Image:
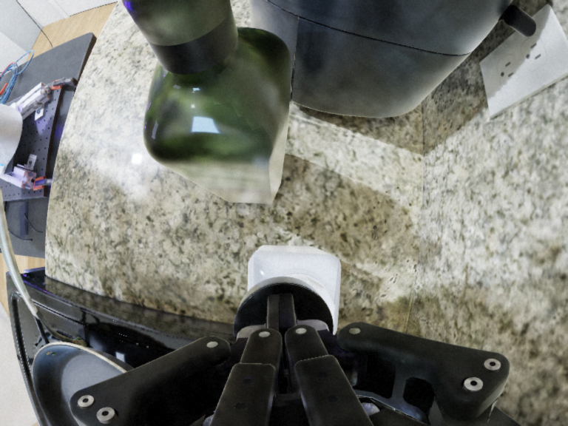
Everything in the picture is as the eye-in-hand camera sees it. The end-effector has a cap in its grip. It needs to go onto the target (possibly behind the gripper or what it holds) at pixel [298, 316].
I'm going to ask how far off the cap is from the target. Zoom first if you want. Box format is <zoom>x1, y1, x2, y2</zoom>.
<zoom>170, 200, 370, 400</zoom>
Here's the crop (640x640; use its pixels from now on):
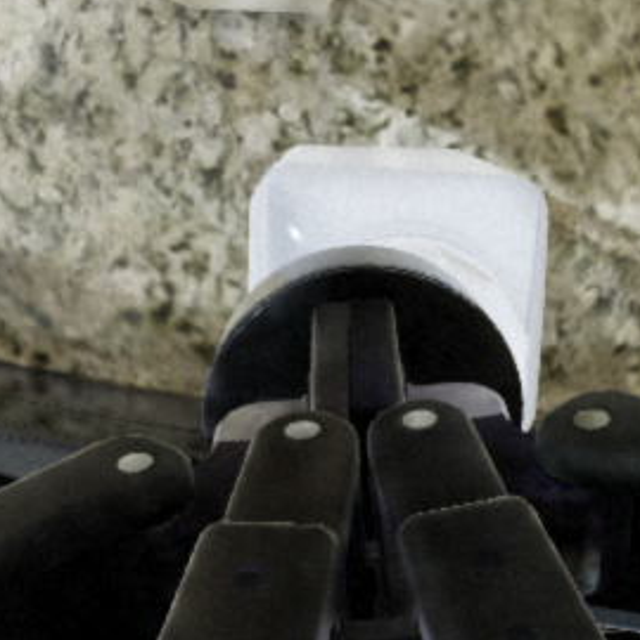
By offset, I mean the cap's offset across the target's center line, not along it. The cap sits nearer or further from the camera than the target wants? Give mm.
Nearer, 3.5 mm.
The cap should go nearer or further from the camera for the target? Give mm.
Further, 3.5 mm.
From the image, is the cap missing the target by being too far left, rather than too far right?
Yes
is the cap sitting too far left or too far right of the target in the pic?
too far left
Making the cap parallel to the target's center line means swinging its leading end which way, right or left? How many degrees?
right, 1°
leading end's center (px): [358, 382]
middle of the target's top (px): [412, 371]
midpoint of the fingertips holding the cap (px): [359, 354]
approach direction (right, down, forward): [-0.04, 0.06, 1.00]
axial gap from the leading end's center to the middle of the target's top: 10.0 mm
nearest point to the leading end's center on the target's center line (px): [417, 388]
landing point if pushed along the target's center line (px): [357, 366]
